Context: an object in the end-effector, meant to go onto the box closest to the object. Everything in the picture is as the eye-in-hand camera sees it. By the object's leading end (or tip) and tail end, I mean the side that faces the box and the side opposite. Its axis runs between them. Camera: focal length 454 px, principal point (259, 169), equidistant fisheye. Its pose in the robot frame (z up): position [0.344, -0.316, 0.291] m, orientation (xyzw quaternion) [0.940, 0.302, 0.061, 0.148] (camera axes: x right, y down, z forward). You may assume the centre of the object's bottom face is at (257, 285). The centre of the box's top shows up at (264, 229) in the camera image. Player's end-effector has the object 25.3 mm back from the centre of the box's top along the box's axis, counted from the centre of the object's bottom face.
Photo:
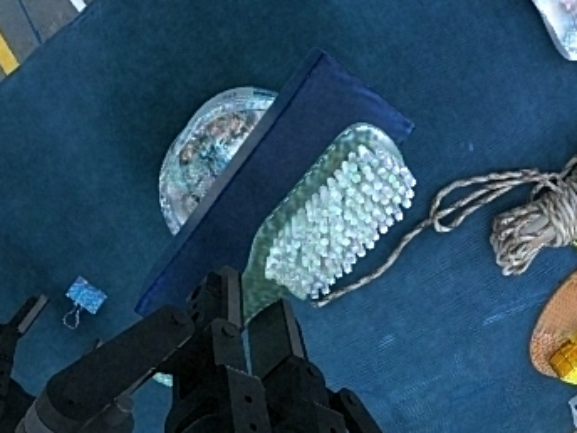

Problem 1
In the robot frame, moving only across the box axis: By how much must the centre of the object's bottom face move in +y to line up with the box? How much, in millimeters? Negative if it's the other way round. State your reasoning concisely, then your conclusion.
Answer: Move right ≈ 4.6 mm, along [0.78, 0.63, 0.00]
Move away from the camera ≈ -13.2 mm, along [0.63, -0.78, 0.00]
y: 4.6 × 0.63 + -13.2 × -0.78 = 13.2 mm
Final answer: +13.2

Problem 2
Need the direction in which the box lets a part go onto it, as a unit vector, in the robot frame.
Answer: [0.00, 0.00, -1.00]

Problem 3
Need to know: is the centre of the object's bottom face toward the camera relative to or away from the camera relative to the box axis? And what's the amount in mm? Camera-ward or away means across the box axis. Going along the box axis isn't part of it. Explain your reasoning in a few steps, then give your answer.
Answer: Leading end at (257, 285), box at (264, 229)
Gap along the axis ≈ 25.3 mm
Pushed straight on, it lands at (255, 256)
Its miss has a component of 25.7 px away from the camera
Scale that way ≈ 1.94 px/mm
Offset = 25.7 / 1.94 = 13.2 mm
Final answer: 13.2 mm away

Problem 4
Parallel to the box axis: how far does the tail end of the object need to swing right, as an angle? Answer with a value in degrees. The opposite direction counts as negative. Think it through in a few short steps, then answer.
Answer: Leading end at (257, 285)
10 mm back along its center line: (256, 301)
If it were straight, that would be at (257, 299)
The difference has a component of 1.6 px left
At about 2.55 px/mm, that's 1.6 / 2.55 = 0.6 mm
Its tail end leans asin(0.6 / 10) = 3° that way, so its leading end points right
Final answer: +3

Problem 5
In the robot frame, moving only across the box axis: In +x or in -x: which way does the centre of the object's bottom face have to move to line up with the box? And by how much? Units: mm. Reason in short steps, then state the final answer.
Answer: Move right ≈ 4.6 mm, along [0.78, 0.63, 0.00]
Move away from the camera ≈ -13.2 mm, along [0.63, -0.78, 0.00]
x: 4.6 × 0.78 + -13.2 × 0.63 = -4.7 mm
Final answer: 4.7 mm -x

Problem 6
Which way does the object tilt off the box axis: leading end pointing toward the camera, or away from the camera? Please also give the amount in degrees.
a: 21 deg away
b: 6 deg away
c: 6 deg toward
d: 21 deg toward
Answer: c

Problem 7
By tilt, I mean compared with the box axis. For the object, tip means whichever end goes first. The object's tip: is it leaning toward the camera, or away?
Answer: toward

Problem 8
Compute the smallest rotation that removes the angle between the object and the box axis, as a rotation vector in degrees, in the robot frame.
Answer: [-7, -1, 0]
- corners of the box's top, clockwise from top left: (324, 51), (418, 126), (218, 360), (131, 313)
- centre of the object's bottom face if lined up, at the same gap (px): (266, 257)
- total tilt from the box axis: 7 deg
